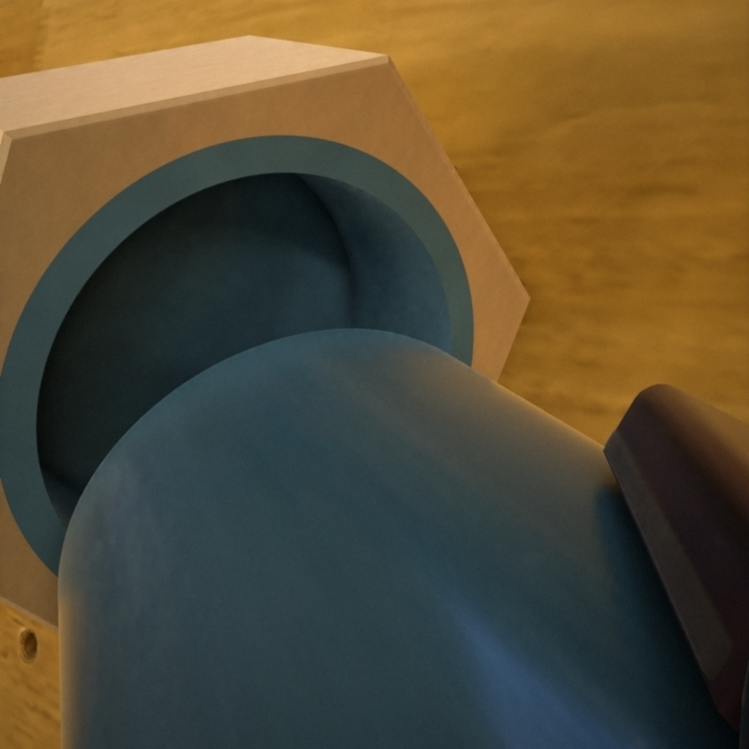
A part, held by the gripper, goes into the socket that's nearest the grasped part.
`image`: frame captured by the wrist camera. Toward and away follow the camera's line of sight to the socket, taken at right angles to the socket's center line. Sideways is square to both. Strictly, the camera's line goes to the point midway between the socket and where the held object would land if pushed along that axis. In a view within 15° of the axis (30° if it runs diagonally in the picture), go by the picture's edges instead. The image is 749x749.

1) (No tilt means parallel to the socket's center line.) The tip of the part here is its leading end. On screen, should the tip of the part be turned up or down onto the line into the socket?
down
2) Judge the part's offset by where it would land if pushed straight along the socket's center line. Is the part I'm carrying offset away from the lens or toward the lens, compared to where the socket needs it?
It's offset toward the lens.
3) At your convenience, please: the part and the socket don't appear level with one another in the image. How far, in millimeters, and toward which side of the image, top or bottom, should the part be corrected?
Toward the top, 9.8 mm
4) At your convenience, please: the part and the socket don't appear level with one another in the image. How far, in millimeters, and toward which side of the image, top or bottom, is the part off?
Toward the bottom, 9.8 mm
